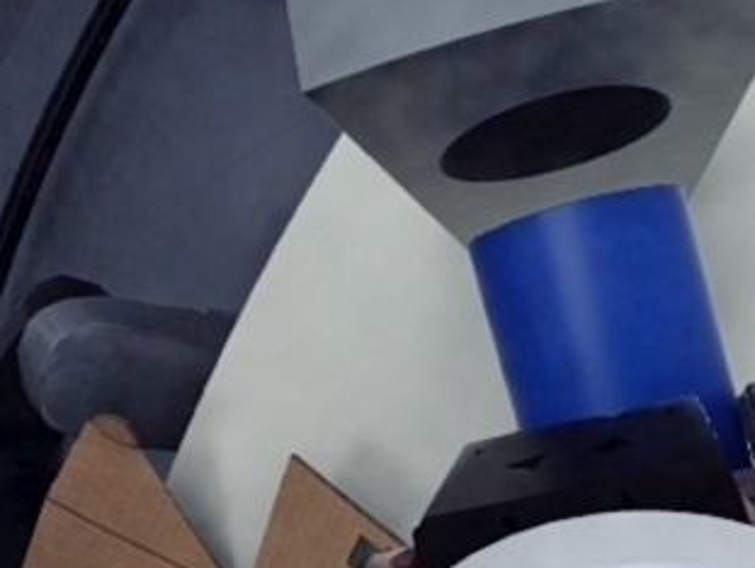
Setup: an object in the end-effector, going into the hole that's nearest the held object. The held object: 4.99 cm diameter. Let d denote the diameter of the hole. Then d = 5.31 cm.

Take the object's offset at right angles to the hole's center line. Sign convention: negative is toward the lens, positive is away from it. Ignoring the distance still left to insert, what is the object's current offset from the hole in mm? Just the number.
4.6

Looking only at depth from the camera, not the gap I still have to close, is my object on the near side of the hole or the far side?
It's on the far side.

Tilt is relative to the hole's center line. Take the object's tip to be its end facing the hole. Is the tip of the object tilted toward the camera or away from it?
toward

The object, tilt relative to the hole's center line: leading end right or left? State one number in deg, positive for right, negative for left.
1
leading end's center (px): x=574, y=216
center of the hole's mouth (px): x=556, y=138
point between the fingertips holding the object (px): x=636, y=435
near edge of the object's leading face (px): x=570, y=202
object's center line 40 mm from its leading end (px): x=620, y=386
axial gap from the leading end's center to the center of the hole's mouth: 17.9 mm
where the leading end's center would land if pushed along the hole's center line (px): x=554, y=144
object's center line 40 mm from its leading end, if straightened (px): x=622, y=387
